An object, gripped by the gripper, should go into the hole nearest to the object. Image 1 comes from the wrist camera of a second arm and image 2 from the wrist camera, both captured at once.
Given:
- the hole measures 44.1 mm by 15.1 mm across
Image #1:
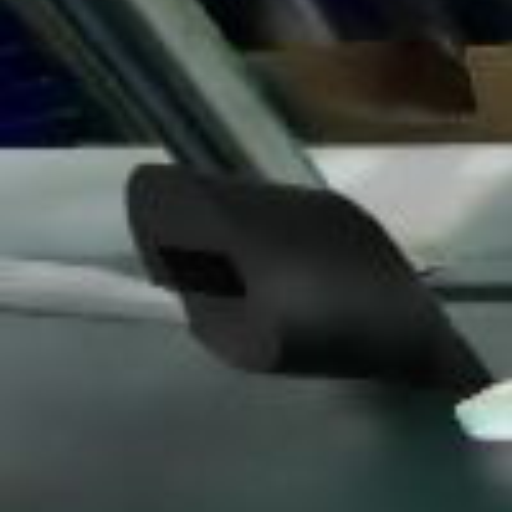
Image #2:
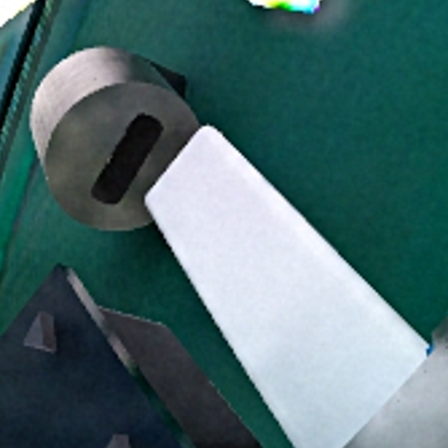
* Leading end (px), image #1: (143, 299)
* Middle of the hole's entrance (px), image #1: (202, 272)
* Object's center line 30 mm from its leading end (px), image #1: (20, 286)
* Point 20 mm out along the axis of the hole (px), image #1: (128, 264)
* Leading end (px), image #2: (183, 169)
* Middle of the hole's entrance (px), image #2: (126, 160)
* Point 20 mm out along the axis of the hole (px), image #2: (138, 181)
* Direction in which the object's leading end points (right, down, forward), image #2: [-0.38, -0.35, 0.86]
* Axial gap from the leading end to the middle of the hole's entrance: 27 mm
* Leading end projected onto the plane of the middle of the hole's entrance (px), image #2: (163, 142)
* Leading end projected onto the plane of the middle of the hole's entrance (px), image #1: (242, 307)
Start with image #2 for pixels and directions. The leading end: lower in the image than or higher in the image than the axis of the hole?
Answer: Higher
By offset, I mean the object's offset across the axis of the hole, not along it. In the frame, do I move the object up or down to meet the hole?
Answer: down
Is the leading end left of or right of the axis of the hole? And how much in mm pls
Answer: Right, 17 mm
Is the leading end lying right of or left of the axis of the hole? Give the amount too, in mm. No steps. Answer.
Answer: Right, 17 mm
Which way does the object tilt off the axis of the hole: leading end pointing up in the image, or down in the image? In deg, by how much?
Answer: Down, 2°
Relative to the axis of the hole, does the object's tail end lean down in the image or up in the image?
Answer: Up
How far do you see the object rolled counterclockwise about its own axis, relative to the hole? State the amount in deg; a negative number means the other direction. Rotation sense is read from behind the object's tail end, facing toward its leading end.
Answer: -8
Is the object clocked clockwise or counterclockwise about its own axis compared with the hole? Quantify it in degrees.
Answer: Clockwise, 8°
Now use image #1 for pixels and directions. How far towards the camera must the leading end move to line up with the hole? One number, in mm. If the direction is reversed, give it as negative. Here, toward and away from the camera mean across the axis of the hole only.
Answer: -14
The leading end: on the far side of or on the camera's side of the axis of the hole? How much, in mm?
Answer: Camera's side, 14 mm
